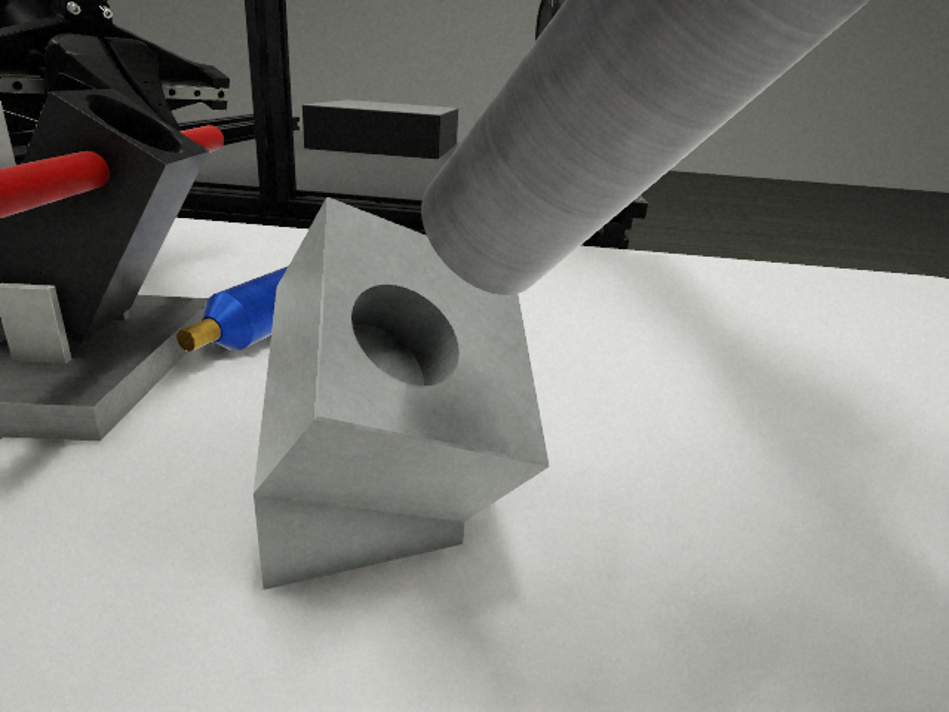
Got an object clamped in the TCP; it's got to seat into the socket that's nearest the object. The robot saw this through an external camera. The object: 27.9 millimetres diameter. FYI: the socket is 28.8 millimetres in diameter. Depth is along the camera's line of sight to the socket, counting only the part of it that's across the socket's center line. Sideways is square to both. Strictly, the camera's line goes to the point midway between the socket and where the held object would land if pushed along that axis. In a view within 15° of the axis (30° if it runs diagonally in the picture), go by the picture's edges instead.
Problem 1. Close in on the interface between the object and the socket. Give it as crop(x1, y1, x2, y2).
crop(320, 0, 850, 530)
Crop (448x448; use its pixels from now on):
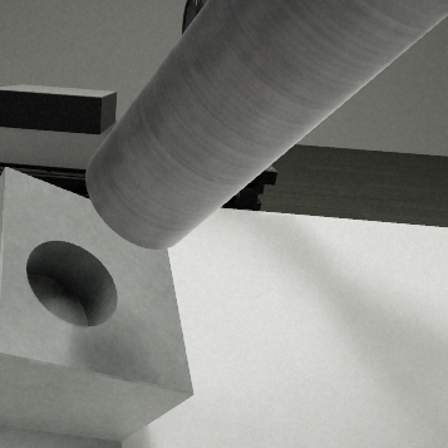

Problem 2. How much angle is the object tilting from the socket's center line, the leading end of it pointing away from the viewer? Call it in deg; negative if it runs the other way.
+9
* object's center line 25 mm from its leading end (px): [202, 130]
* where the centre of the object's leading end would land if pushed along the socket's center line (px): [66, 282]
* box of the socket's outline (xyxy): [26, 240, 117, 326]
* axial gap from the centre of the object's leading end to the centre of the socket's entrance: 3.53 cm
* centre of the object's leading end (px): [136, 200]
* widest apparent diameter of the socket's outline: 103 px
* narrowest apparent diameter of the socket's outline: 71 px
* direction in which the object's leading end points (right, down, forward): [-0.51, 0.41, 0.76]

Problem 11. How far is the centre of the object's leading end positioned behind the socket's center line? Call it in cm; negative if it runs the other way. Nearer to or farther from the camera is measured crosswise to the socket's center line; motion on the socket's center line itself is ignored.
-0.21

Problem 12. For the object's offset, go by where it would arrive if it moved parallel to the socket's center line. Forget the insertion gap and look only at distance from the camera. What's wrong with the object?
Too close to the camera.
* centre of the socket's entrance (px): [74, 282]
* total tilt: 9°
